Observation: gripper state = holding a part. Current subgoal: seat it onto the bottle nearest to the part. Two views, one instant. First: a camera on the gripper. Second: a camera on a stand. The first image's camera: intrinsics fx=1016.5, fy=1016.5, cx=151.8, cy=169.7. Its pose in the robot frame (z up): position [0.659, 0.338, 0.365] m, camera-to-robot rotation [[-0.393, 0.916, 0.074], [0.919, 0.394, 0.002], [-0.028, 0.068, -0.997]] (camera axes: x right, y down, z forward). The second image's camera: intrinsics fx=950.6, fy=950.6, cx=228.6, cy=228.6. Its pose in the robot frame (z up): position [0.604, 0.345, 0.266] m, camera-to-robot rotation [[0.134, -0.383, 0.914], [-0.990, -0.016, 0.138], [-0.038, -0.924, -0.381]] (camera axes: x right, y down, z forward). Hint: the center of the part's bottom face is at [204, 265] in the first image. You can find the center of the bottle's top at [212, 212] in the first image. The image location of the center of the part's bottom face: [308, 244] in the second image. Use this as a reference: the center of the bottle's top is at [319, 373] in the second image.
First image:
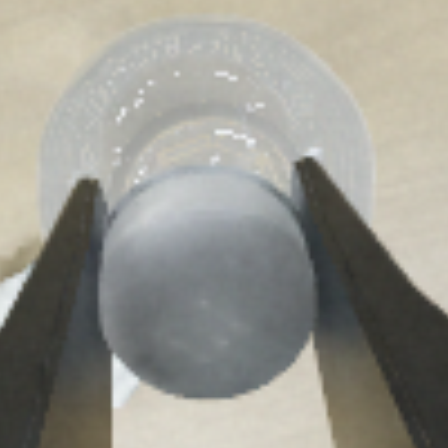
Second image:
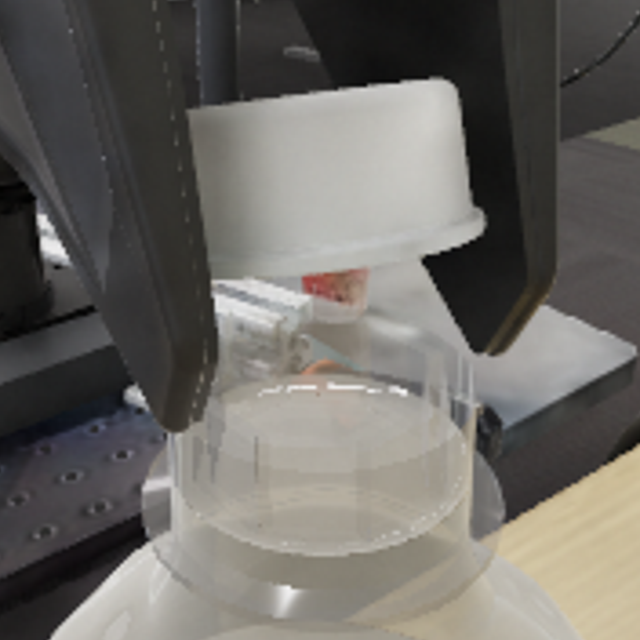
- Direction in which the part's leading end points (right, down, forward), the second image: [0.12, 0.98, 0.12]
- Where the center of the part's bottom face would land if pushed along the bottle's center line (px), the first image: [202, 255]
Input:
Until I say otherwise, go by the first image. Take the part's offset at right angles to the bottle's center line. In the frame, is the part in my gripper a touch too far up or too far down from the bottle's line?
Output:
down
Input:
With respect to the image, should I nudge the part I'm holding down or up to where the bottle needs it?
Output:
up
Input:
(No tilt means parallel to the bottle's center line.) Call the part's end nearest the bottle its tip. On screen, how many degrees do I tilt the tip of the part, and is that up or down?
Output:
15.9°, down
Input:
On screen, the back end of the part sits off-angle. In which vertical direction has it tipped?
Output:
Down
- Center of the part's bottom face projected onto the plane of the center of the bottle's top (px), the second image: [309, 337]
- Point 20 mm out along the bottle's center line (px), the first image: [217, 231]
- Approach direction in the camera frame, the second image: [0.04, 0.92, 0.38]
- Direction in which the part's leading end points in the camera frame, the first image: [0.01, -0.34, 0.94]
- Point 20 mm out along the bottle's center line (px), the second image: [318, 138]
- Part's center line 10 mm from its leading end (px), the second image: [295, 125]
